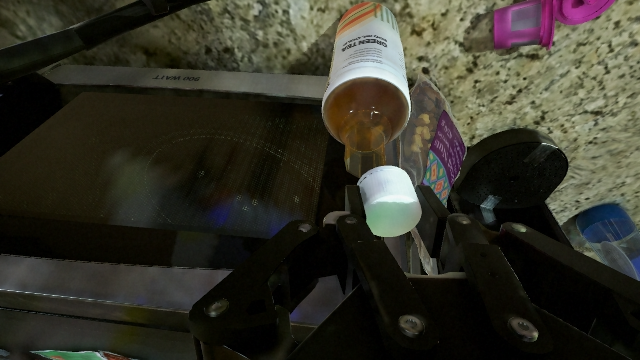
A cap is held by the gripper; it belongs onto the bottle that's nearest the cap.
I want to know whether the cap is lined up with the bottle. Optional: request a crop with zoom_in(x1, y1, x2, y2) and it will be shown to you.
zoom_in(320, 120, 440, 240)
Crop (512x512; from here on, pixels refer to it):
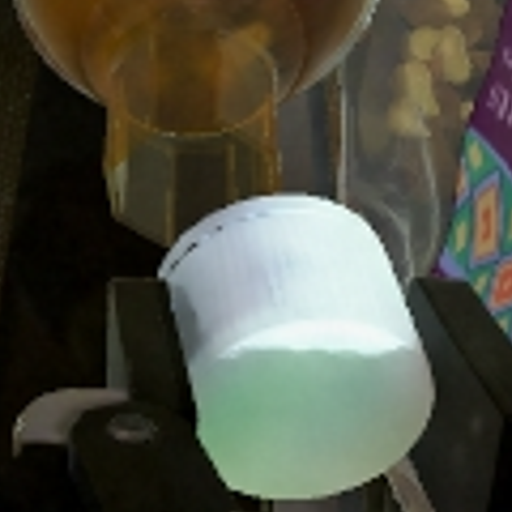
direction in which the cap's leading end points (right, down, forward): [0.03, -0.64, 0.77]
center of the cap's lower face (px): x=269, y=287
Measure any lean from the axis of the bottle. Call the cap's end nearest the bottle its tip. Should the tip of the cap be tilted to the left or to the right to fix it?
The tip should be tilted to the right.
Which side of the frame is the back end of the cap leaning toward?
Right
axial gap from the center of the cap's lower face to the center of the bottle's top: 18 mm
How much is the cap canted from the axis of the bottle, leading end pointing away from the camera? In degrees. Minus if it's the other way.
5.4
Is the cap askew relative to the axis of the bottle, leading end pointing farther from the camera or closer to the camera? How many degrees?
farther, 5.4°
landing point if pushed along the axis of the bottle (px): x=265, y=195
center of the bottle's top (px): x=193, y=187
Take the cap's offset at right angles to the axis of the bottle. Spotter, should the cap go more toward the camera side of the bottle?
Yes
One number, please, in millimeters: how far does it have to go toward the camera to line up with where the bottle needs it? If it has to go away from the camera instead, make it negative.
+2 mm
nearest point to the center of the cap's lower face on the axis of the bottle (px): x=192, y=278
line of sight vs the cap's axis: 41.7°
